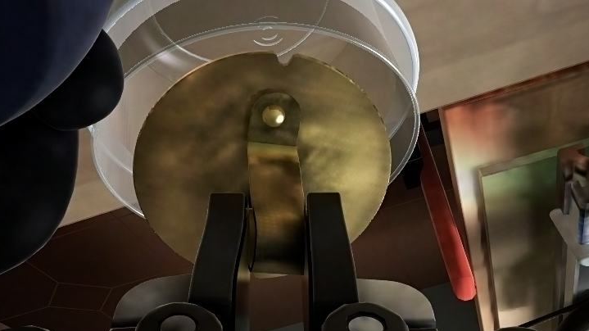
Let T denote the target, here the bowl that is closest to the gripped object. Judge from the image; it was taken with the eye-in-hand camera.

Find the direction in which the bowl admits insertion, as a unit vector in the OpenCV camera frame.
[-0.13, -0.79, 0.59]
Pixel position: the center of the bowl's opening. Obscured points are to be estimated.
(260,153)
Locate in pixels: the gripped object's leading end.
(264,172)
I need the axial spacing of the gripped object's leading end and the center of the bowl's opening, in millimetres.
17.0
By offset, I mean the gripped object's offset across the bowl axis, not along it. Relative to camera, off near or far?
Near
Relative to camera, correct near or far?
Far
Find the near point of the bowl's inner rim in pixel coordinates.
(244,30)
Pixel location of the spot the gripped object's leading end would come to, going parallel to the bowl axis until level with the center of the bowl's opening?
(257,118)
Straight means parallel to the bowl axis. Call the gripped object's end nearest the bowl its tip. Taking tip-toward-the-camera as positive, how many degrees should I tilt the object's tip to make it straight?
24 degrees
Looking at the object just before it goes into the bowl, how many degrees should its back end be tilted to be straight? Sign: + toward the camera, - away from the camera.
-24°
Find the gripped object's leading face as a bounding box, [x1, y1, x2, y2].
[133, 49, 389, 274]
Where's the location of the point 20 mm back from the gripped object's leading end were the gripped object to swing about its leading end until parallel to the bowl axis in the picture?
(274,246)
